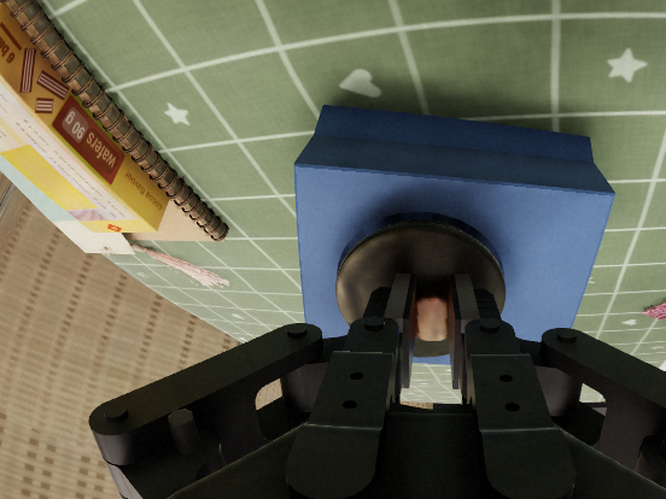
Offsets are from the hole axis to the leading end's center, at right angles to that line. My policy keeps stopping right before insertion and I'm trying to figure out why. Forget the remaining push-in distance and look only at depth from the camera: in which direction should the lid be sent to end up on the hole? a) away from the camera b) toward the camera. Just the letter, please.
a

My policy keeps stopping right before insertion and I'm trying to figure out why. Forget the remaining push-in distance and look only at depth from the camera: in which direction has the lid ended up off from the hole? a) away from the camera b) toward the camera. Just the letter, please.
b

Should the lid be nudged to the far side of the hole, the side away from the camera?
Yes
